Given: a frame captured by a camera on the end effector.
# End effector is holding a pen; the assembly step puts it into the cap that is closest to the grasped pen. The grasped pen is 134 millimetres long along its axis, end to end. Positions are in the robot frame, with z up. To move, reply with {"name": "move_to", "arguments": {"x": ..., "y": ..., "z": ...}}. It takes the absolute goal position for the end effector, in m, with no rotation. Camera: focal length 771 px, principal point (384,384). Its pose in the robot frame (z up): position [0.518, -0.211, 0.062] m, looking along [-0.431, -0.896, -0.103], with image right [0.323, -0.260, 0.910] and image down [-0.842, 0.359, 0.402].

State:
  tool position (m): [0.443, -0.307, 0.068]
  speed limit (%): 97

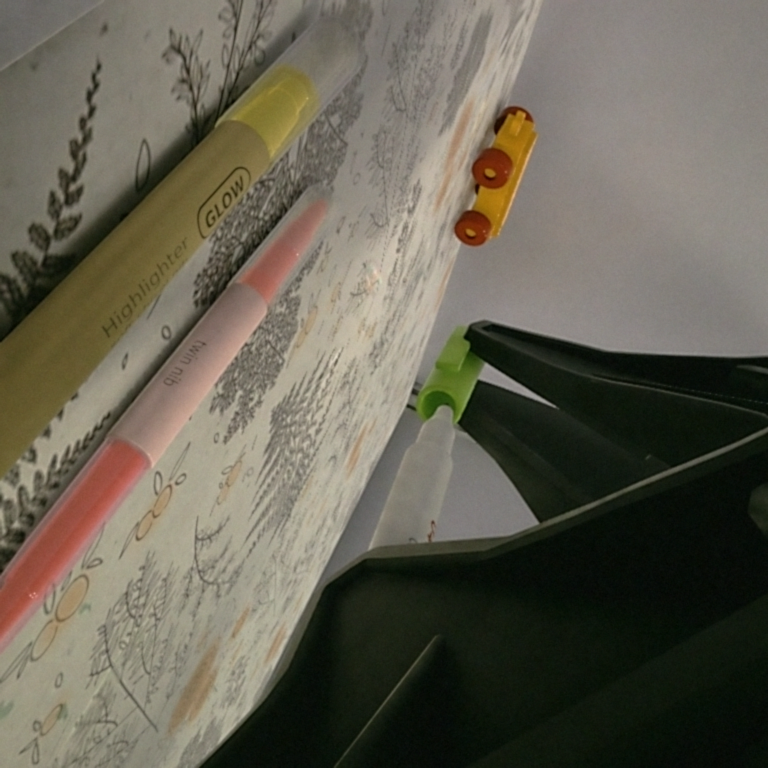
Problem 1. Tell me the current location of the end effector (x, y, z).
[0.443, -0.307, 0.068]
